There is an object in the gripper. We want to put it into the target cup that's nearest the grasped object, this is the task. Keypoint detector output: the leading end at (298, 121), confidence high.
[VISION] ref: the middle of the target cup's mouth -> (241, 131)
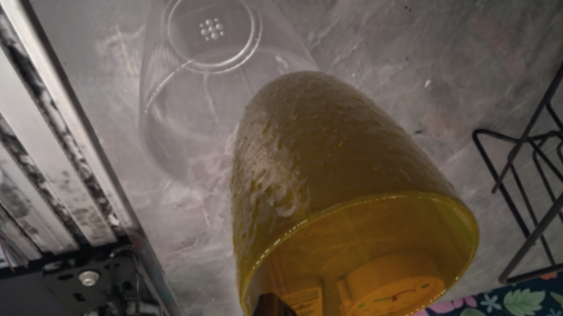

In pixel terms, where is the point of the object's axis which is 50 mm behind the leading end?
(332, 206)
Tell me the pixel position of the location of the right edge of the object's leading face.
(354, 103)
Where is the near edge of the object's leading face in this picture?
(285, 72)
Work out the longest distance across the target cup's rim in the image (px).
184 px
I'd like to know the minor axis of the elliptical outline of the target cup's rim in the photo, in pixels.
136 px
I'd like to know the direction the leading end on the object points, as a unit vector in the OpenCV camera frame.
[-0.22, -0.70, 0.68]
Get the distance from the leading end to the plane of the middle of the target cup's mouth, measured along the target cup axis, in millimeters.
6.9 mm
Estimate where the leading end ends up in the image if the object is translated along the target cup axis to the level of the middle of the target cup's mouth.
(294, 111)
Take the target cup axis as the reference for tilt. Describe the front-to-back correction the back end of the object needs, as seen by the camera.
Leaning away from the camera
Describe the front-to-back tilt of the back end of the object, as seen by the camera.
Leaning toward the camera
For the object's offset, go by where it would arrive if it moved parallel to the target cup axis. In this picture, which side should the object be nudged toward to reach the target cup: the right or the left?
It should be nudged toward the left.
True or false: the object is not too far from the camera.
True
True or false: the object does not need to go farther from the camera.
False
